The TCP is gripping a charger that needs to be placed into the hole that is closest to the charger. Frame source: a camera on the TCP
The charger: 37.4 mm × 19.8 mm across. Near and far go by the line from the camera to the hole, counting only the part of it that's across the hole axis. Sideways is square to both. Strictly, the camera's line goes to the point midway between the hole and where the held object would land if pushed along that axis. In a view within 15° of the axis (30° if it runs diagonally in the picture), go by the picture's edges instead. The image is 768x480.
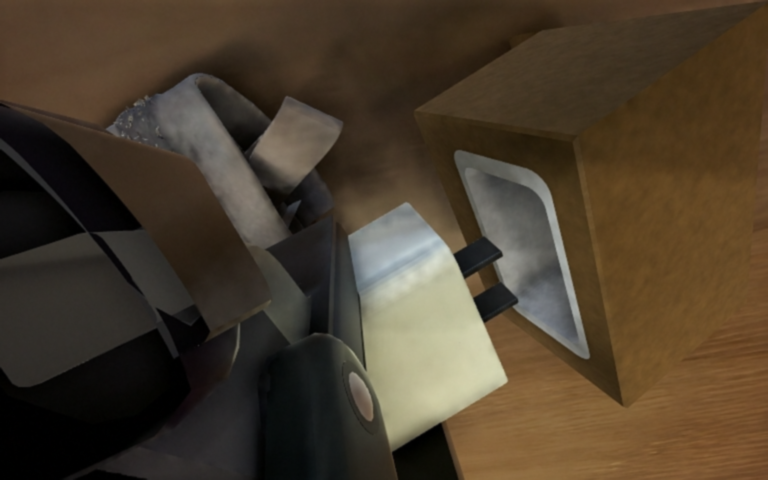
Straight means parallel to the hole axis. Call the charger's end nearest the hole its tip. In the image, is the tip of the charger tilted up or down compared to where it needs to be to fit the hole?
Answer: down
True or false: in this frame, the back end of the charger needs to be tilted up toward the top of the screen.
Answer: False
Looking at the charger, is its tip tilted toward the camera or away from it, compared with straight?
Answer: toward
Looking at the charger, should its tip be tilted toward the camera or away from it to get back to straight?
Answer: away
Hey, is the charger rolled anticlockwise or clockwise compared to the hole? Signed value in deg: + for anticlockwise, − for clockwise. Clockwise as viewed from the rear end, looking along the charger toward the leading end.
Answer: -3
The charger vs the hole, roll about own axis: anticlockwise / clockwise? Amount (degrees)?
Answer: Clockwise, 3°
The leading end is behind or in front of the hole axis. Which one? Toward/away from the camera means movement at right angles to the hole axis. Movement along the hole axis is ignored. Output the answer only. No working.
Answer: In front
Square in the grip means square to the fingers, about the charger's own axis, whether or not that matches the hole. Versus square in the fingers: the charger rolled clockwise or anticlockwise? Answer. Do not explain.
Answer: Clockwise
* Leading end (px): (502, 269)
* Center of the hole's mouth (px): (522, 258)
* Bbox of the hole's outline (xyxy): [460, 164, 581, 349]
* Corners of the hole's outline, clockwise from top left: (460, 164), (541, 190), (581, 349), (510, 299)
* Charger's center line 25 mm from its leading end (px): (387, 337)
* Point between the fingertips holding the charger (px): (344, 329)
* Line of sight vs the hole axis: 66°
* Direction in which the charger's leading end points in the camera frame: [0.86, -0.51, 0.04]
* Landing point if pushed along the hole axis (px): (524, 253)
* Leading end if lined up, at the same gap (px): (500, 274)
